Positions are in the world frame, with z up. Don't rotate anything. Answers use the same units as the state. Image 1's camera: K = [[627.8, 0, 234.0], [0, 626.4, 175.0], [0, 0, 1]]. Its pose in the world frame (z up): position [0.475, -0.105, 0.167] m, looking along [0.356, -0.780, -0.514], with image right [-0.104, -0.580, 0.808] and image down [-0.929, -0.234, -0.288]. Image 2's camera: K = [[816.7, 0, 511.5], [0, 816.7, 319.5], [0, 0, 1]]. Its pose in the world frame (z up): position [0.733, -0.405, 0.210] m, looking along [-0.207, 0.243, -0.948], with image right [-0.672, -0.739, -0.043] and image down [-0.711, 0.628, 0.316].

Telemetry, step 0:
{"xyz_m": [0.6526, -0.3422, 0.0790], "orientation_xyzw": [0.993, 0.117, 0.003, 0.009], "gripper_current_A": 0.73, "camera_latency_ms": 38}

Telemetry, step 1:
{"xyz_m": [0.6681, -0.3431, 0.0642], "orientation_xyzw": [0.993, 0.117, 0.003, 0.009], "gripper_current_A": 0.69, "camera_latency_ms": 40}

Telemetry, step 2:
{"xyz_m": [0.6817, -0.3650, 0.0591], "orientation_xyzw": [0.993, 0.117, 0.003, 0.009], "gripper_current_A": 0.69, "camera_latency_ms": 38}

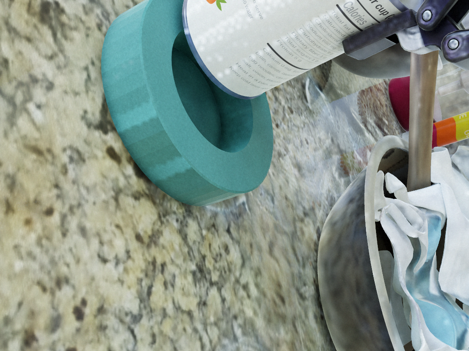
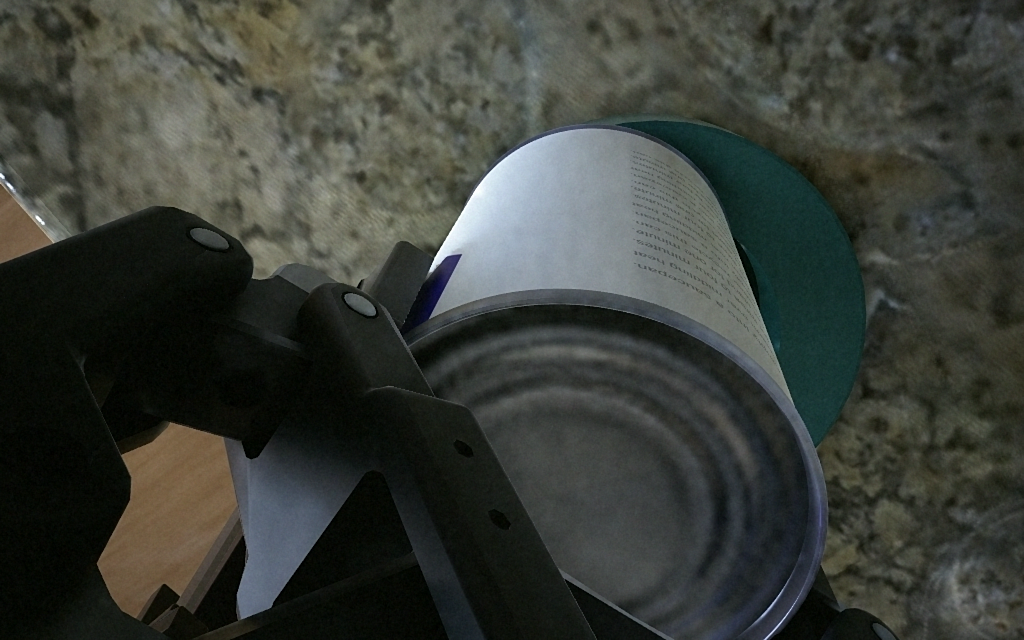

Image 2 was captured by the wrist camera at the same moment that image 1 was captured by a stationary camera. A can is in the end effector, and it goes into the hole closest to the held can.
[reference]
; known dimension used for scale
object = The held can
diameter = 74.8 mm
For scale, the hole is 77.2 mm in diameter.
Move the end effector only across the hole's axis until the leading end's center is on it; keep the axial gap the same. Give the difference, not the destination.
[-0.0309, 0.0048, 0.0000]
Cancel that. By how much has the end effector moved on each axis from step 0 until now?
[0.0291, -0.0228, -0.0199]
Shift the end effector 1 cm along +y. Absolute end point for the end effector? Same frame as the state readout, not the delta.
[0.6817, -0.3550, 0.0591]
